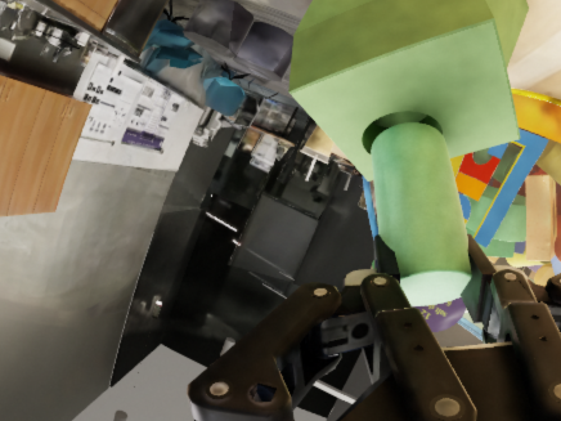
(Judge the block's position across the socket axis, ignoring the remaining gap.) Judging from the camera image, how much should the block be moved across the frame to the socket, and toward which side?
2.2 mm toward the left
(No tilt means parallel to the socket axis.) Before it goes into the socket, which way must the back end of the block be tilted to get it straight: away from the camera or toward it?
The back end must be tilted 5° away from the camera.
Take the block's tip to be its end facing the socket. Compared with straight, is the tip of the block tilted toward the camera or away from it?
The tip is tilted 5° away from the camera.
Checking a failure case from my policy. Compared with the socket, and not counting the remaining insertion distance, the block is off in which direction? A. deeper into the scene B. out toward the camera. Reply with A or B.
A
